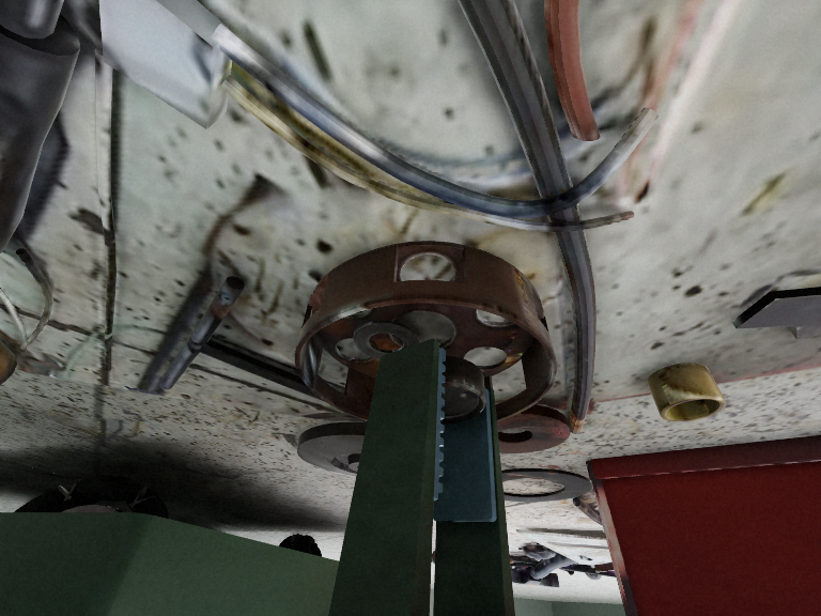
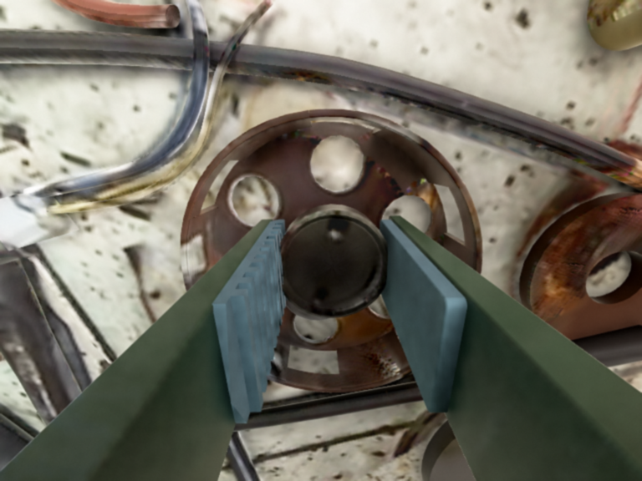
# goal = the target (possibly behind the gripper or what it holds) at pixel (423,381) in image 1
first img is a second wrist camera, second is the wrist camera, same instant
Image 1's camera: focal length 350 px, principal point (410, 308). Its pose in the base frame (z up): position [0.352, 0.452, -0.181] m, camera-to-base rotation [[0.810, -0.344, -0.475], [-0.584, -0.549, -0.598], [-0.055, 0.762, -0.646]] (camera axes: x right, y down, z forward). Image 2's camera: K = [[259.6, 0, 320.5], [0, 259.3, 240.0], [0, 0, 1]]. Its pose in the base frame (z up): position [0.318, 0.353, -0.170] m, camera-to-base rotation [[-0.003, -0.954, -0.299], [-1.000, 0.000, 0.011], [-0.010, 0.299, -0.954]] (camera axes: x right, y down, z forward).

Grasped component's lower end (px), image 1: (440, 378)
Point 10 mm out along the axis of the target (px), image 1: (423, 404)
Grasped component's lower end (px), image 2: (331, 254)
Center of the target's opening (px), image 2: (331, 275)
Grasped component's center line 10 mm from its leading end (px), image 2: (332, 266)
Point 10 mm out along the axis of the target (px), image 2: (331, 289)
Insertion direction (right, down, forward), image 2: [0.01, -0.30, 0.95]
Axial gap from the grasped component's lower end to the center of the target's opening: 1 mm
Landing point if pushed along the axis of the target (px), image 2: (331, 253)
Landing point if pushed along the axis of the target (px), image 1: (440, 376)
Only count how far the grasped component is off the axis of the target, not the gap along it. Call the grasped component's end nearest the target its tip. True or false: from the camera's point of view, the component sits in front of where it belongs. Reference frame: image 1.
True
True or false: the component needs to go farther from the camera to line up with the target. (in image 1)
True
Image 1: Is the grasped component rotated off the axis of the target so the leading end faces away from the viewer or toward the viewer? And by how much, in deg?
0°
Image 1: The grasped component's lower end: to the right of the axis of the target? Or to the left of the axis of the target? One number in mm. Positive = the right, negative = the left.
6
